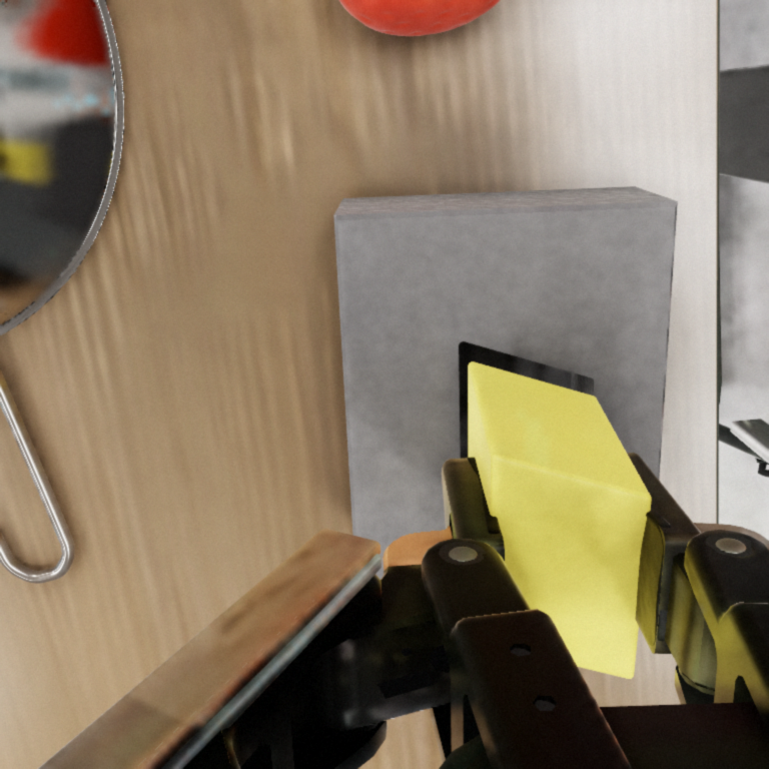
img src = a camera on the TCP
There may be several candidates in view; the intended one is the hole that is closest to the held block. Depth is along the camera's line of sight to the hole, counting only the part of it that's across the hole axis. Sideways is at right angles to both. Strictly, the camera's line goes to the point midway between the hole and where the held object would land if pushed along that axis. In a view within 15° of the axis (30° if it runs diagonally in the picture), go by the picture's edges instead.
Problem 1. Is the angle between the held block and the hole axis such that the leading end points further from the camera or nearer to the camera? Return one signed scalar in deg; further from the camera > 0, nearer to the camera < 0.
-5

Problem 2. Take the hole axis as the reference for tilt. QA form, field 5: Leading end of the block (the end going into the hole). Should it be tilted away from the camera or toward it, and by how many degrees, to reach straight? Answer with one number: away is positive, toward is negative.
5°

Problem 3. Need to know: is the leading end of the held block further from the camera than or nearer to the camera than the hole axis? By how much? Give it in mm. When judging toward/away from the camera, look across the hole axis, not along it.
0 mm

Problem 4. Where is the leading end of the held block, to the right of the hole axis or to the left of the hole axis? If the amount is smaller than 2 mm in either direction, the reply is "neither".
neither

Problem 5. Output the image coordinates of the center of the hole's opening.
[525, 448]

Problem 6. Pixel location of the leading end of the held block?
[529, 461]

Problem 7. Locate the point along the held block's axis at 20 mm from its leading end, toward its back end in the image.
[546, 511]

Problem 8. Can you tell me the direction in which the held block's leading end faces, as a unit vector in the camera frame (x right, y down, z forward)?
[0.00, -0.40, 0.91]

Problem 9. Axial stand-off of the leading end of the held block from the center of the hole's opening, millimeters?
8 mm

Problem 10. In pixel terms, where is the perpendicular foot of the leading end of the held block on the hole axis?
[531, 462]

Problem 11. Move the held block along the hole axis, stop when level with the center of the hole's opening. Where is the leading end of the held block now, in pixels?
[524, 446]

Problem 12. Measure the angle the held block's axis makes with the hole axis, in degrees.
6
